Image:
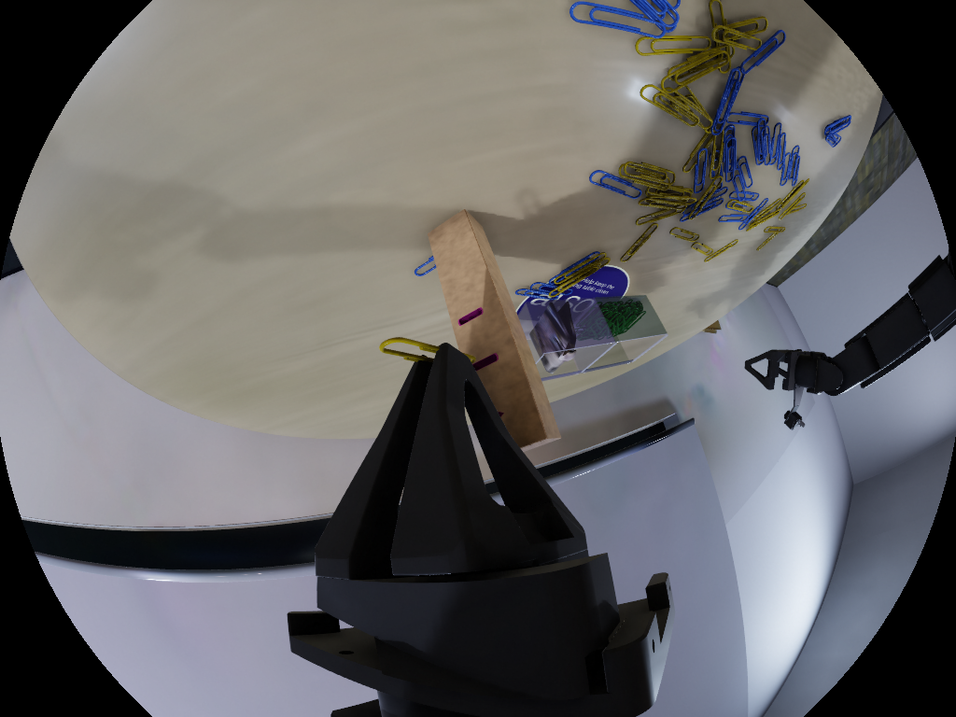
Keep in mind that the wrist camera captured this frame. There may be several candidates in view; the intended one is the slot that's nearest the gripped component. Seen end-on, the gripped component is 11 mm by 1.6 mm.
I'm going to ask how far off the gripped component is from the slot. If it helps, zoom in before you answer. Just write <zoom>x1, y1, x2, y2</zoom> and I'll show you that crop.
<zoom>400, 290, 530, 420</zoom>
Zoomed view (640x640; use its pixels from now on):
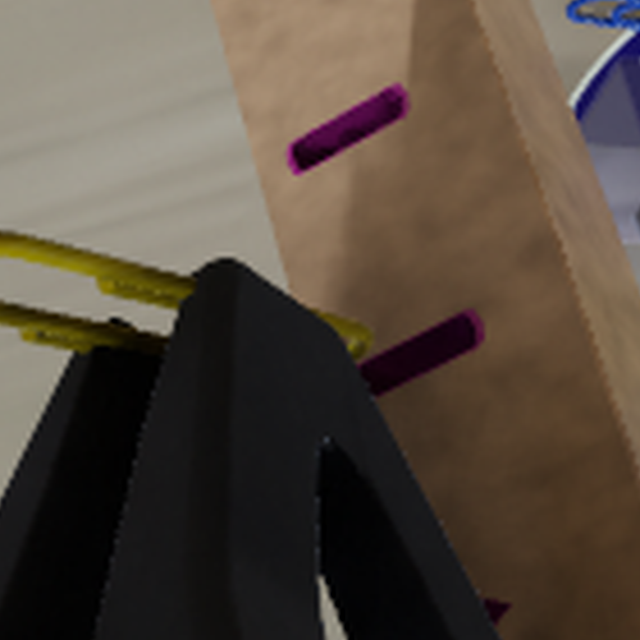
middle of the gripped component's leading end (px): [345, 360]
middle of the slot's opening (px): [415, 356]
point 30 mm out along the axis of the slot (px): [224, 277]
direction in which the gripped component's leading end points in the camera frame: [0.50, 0.12, 0.86]
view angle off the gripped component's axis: 32 deg
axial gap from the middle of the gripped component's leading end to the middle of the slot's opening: 11.1 mm
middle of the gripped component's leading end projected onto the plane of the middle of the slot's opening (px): [408, 385]
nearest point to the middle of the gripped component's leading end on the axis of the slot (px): [352, 330]
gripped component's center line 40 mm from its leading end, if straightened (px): [28, 239]
